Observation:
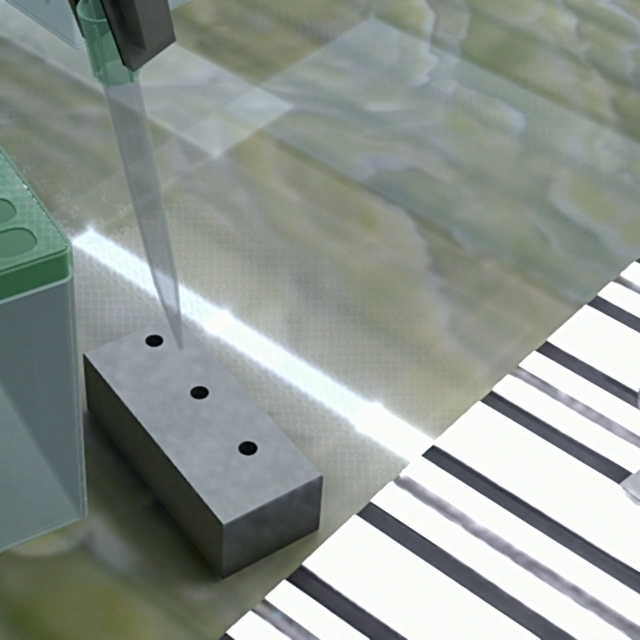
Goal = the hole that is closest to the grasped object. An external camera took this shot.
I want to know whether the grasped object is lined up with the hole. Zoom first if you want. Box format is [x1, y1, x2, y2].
[100, 290, 270, 460]
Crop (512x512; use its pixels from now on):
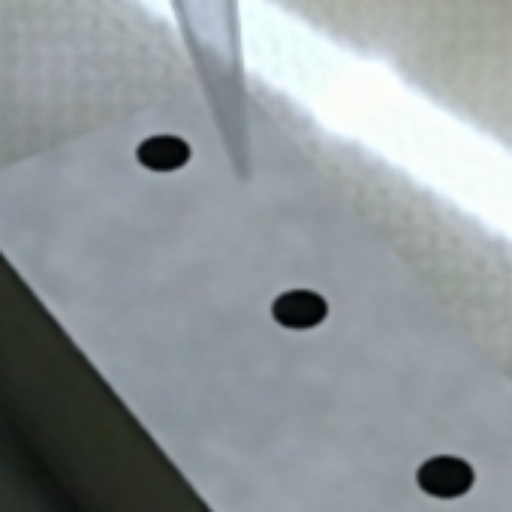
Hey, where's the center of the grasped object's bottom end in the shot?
[245, 179]
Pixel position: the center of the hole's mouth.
[299, 309]
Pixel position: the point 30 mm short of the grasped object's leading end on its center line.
[206, 10]
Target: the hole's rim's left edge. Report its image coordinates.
[270, 309]
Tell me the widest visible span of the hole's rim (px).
58 px
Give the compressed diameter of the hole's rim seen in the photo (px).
41 px
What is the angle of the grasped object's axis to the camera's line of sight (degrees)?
41°
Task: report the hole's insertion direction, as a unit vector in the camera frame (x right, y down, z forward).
[-0.05, 0.73, 0.68]
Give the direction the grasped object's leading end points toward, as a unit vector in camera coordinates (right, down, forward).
[0.08, 0.66, 0.75]
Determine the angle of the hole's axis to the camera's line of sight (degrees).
44°
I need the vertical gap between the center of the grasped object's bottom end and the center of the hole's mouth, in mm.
25.9 mm
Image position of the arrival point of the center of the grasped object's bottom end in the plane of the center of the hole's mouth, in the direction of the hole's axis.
[248, 329]
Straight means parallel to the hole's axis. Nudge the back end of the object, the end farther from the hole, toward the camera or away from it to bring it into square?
Away from it
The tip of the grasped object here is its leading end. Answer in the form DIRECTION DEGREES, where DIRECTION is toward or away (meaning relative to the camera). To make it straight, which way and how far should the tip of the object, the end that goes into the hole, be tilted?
toward 5
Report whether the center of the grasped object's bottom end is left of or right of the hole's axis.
Left
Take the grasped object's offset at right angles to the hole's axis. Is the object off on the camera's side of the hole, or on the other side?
the camera's side
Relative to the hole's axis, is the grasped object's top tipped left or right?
Left
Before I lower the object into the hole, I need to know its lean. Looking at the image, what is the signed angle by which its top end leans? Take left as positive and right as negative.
8°
